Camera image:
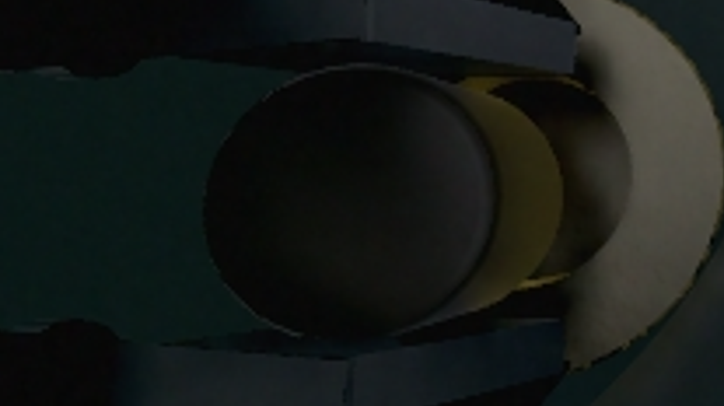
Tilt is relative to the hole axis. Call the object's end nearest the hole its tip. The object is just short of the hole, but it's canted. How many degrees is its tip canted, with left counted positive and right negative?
-5°

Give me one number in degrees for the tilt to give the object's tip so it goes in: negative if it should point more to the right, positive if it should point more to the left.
+5°

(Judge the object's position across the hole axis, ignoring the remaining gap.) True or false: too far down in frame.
True

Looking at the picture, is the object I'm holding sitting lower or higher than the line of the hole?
lower

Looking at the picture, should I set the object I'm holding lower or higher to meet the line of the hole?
higher

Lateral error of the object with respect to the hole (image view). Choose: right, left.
Left

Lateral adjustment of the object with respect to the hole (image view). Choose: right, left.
Right
